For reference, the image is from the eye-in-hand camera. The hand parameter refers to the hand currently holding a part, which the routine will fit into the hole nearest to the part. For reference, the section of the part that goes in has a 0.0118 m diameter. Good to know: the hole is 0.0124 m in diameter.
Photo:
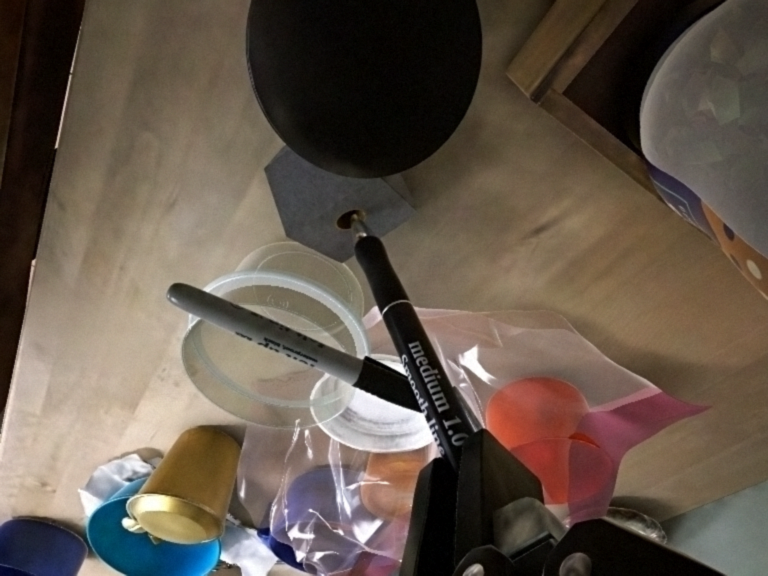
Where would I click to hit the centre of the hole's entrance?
(351, 219)
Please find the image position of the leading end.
(353, 216)
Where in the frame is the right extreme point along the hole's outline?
(364, 214)
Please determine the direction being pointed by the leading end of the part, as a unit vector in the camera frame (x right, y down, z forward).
[-0.32, -0.71, 0.62]
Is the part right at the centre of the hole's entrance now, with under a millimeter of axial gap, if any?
yes
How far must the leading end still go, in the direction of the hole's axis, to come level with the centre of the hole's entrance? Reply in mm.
0.4 mm
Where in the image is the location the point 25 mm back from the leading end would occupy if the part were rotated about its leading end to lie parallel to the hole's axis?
(374, 266)
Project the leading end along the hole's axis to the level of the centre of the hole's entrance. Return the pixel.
(353, 215)
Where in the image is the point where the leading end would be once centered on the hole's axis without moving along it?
(351, 220)
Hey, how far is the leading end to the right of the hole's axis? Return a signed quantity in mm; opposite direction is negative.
1.6
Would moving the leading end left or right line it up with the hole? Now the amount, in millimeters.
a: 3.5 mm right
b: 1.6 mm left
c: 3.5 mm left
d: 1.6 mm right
b
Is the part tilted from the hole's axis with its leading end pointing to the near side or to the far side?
far side
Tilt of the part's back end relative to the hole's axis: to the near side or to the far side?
near side
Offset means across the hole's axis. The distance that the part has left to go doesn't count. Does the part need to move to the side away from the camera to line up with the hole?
Yes
